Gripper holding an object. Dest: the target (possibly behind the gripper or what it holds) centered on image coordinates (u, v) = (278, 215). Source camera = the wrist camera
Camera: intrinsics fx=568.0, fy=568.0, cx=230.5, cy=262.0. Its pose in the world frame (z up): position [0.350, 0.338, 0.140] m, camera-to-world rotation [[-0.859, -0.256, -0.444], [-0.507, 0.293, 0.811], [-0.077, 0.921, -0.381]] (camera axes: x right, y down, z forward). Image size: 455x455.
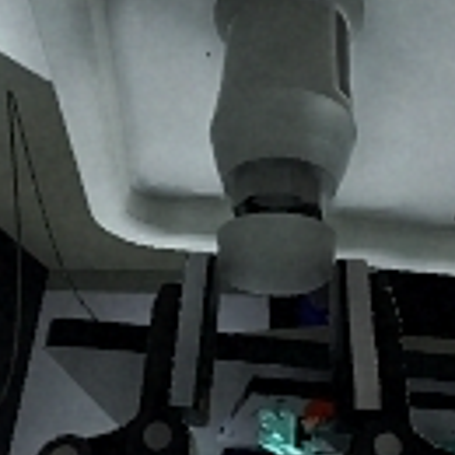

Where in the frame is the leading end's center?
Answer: [276, 240]
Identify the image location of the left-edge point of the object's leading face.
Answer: [215, 238]
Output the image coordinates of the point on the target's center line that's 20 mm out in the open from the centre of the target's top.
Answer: [274, 288]
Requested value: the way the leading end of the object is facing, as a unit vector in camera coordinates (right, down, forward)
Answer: [0.06, -0.92, 0.38]
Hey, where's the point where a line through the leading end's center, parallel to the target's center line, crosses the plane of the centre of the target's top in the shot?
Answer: [277, 209]
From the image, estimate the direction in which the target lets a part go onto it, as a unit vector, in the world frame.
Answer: [0.00, 0.00, -1.00]
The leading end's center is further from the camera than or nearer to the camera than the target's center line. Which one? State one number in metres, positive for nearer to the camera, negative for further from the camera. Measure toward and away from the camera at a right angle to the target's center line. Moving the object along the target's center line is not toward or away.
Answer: 0.003
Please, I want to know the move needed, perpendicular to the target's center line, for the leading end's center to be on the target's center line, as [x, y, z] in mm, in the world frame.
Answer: [-1.9, 2.5, 0.0]
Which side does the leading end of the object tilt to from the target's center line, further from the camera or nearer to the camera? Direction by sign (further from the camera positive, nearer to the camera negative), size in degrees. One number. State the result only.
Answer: -0.3
